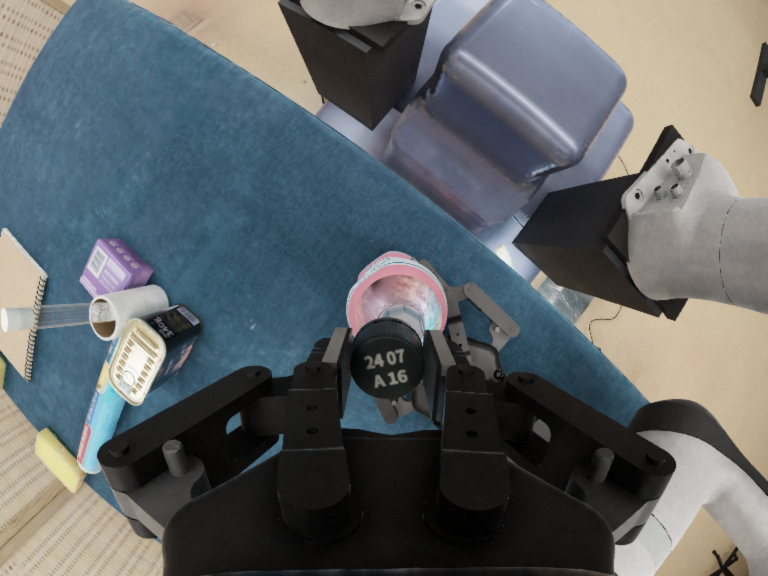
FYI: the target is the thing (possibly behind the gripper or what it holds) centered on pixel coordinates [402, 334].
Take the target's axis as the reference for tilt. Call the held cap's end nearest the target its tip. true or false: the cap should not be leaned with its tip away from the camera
false
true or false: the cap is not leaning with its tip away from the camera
true
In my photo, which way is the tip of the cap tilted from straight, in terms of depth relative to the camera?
Toward the camera
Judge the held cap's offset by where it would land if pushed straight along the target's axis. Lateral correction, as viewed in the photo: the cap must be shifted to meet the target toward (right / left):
Right
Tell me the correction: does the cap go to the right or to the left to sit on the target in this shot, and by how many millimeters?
To the right, 7.8 millimeters
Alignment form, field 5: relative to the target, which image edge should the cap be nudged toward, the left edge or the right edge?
Right edge
